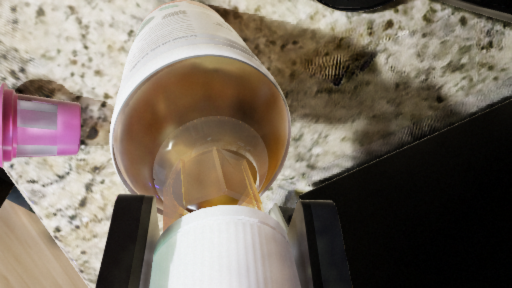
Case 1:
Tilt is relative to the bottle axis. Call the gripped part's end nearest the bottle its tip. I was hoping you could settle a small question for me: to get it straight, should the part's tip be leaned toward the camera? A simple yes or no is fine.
No

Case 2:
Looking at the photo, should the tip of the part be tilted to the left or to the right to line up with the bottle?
To the left.

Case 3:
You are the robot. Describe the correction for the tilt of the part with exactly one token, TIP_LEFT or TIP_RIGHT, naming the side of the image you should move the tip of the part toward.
TIP_LEFT
